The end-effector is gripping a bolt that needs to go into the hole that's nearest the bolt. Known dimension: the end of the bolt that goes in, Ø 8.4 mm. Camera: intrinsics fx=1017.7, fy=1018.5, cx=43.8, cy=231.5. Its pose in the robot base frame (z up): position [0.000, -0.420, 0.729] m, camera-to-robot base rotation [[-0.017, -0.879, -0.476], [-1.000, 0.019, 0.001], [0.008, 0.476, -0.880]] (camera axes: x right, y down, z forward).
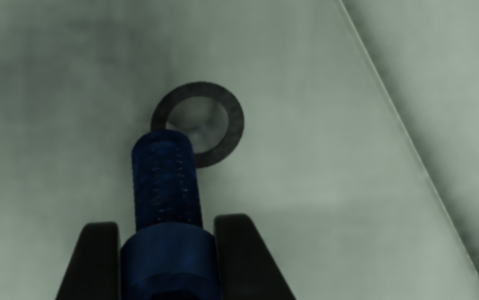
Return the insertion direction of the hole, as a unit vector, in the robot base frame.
[0.00, 0.00, -1.00]
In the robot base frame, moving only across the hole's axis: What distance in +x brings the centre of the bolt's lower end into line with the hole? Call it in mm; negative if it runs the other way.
1
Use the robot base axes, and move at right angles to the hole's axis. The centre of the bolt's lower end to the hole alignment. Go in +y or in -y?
-y
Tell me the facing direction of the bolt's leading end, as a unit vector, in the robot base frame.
[0.25, -0.06, -0.97]
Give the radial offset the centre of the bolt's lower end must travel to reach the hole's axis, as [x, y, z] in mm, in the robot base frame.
[1.0, -5.5, 0.0]
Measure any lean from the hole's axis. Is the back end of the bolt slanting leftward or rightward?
It slants leftward.
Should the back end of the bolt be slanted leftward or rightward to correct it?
It should be slanted rightward.
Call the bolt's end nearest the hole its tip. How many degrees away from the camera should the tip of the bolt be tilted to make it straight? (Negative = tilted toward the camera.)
13°
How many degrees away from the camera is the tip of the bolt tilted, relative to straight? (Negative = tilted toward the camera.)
-13°
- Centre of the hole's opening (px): (197, 126)
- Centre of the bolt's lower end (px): (162, 151)
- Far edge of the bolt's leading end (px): (170, 174)
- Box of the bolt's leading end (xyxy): [131, 126, 193, 175]
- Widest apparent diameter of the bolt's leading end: 62 px
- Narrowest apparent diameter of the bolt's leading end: 48 px
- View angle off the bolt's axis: 39°
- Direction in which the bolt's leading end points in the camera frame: [0.05, -0.68, 0.73]
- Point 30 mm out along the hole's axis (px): (234, 228)
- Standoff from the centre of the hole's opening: 6 mm
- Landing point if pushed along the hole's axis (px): (157, 133)
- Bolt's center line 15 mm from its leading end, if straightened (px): (175, 201)
